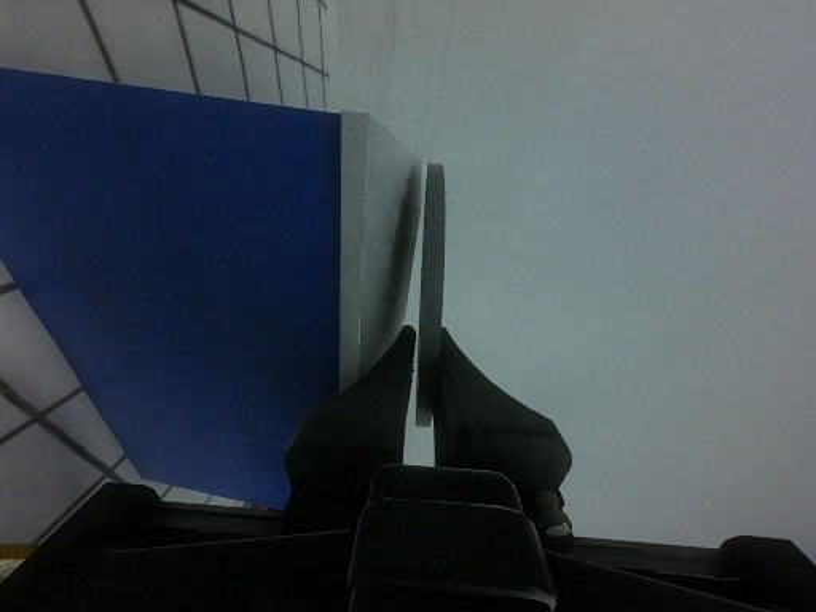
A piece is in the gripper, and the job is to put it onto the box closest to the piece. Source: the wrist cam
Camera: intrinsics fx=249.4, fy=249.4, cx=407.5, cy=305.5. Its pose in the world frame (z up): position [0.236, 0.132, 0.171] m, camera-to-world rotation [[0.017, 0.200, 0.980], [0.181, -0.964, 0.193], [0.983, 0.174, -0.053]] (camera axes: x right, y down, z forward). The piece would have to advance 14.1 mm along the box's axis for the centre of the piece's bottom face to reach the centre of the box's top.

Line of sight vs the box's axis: 84.7°

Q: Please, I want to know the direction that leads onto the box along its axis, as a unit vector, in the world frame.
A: [0.00, 0.00, -1.00]
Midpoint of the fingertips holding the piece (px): (425, 341)
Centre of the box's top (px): (397, 305)
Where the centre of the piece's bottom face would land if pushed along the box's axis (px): (398, 293)

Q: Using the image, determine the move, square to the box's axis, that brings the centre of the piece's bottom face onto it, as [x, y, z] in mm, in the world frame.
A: [9.0, -6.4, 0.0]
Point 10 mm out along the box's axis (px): (412, 308)
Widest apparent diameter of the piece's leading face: 263 px
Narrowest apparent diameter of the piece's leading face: 4 px

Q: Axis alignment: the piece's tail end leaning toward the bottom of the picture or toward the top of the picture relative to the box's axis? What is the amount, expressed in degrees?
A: 7.4° up

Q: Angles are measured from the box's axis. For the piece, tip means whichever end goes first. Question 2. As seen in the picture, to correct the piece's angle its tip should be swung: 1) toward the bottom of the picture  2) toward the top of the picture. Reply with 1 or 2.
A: 2

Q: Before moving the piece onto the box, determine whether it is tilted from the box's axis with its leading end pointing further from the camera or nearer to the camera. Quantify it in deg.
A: 0.8° nearer
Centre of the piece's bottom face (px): (420, 297)
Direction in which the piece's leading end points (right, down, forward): [-1.00, -0.05, 0.04]
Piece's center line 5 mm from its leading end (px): (428, 297)
